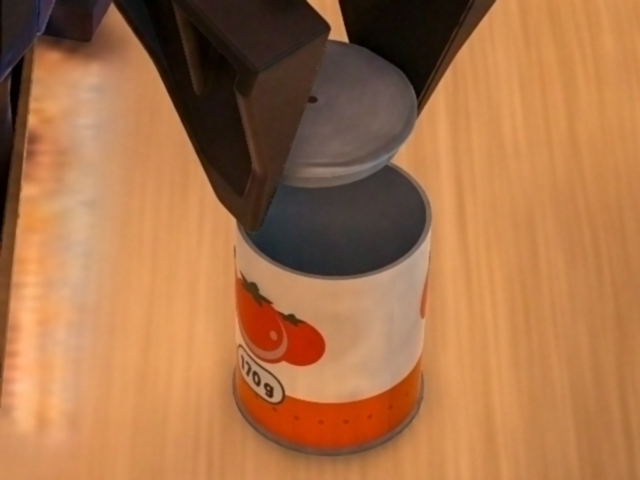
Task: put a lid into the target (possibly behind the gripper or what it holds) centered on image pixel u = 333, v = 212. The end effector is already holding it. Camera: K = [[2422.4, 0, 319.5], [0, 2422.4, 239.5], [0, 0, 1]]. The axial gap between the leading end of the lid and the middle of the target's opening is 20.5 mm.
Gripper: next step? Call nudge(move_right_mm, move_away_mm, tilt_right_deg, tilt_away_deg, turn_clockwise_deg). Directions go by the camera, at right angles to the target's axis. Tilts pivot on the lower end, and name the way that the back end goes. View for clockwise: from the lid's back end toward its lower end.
nudge(5.3, -5.4, 0, 0, 0)
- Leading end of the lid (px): (311, 126)
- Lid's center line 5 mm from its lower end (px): (312, 109)
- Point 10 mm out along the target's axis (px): (334, 179)
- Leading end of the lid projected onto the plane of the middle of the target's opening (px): (310, 196)
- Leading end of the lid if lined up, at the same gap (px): (335, 143)
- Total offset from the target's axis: 7.5 mm
